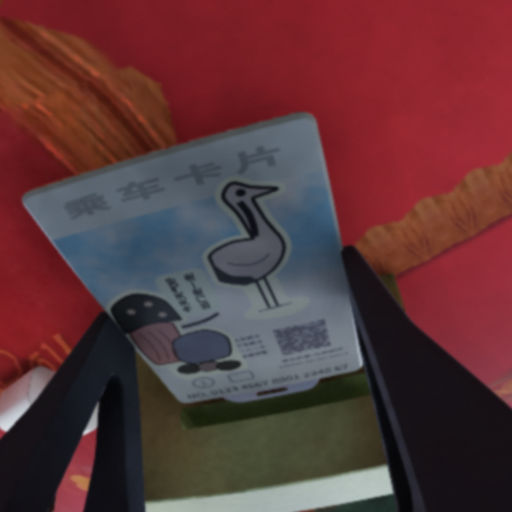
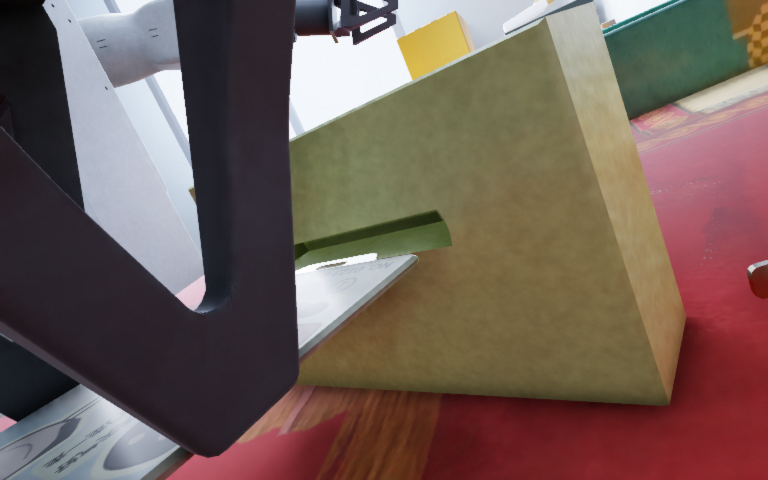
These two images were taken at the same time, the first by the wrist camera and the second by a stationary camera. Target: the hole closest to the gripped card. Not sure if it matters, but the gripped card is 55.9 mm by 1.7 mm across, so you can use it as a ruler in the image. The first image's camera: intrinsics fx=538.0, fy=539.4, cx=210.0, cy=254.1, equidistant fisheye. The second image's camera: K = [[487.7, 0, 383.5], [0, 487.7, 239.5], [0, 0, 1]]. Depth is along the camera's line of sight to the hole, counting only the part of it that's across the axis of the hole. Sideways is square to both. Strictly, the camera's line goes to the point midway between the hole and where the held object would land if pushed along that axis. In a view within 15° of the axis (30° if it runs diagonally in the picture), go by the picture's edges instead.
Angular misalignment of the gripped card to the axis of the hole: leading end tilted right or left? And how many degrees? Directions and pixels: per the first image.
Right, 1 degree

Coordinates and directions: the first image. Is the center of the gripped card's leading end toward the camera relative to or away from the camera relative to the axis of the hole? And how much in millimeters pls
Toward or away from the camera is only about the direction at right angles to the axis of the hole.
Away, 2.4 mm

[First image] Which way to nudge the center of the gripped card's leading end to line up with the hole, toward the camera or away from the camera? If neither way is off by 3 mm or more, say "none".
none

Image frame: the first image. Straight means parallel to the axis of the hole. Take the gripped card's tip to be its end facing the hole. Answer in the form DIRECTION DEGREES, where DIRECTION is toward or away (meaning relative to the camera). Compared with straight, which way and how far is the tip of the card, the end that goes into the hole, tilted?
away 2

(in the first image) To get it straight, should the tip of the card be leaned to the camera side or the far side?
Lean it 2° to the camera side.
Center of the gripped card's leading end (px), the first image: (274, 395)
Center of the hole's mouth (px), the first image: (276, 402)
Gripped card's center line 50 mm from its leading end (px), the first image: (228, 304)
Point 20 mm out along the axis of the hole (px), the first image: (261, 370)
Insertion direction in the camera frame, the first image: [0.30, 0.66, 0.69]
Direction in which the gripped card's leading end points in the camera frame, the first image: [0.30, 0.63, 0.71]
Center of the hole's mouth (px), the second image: (336, 250)
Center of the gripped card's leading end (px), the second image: (341, 260)
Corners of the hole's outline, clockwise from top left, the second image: (253, 254), (440, 208), (454, 245), (266, 279)
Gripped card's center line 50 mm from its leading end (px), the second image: (140, 398)
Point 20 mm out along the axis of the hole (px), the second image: (274, 295)
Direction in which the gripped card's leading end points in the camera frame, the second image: [0.56, -0.40, 0.73]
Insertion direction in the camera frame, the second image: [0.55, -0.43, 0.72]
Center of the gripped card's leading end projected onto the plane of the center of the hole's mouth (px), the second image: (341, 259)
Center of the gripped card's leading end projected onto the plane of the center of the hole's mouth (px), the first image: (274, 396)
